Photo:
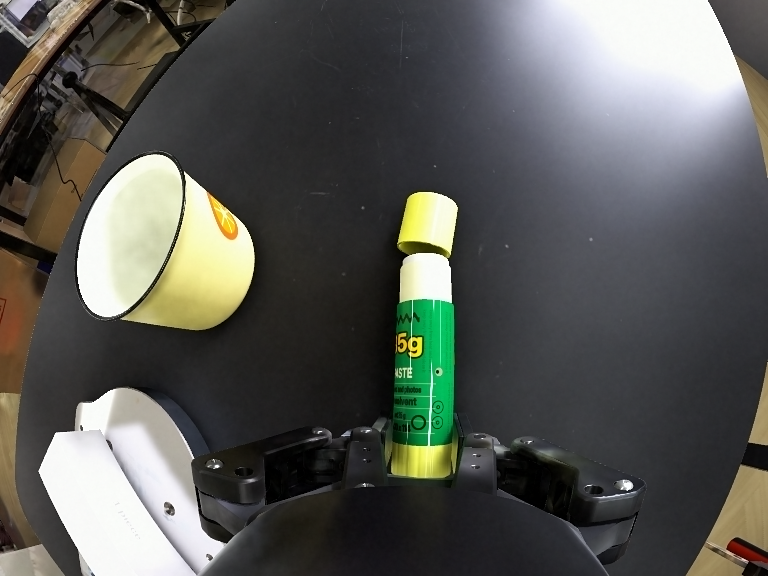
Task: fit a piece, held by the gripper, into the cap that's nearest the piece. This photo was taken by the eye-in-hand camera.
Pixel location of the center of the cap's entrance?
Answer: x=423, y=251
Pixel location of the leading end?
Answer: x=425, y=261
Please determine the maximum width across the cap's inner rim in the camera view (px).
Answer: 49 px
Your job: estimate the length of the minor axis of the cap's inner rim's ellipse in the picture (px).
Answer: 15 px
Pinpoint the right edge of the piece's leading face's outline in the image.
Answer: x=448, y=262
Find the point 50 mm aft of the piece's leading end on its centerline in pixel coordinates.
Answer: x=424, y=354
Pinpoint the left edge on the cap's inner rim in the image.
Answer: x=399, y=246
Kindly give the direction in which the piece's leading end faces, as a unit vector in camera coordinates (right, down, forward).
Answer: [0.04, -0.95, 0.30]
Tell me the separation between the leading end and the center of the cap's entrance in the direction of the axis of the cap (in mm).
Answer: 7 mm
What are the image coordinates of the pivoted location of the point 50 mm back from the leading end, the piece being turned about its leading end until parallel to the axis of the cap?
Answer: x=406, y=353
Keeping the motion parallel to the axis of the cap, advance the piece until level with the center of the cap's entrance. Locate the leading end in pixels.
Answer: x=427, y=249
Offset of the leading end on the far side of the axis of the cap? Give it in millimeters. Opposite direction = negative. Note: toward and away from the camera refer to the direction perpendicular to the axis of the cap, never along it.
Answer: -4
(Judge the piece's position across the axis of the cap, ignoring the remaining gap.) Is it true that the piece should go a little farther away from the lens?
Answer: Yes
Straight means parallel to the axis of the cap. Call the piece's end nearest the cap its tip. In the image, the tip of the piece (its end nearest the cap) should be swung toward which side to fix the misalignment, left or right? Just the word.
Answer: right
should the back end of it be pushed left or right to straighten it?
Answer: left
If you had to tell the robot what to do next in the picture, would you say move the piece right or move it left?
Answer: I'd say move it left.
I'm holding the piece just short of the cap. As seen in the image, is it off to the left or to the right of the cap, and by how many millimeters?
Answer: To the right, 2 mm
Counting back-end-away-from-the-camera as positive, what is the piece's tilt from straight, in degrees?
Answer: -6 degrees
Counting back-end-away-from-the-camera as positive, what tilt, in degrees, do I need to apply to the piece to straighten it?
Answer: 6 degrees
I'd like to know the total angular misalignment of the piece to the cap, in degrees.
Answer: 12°
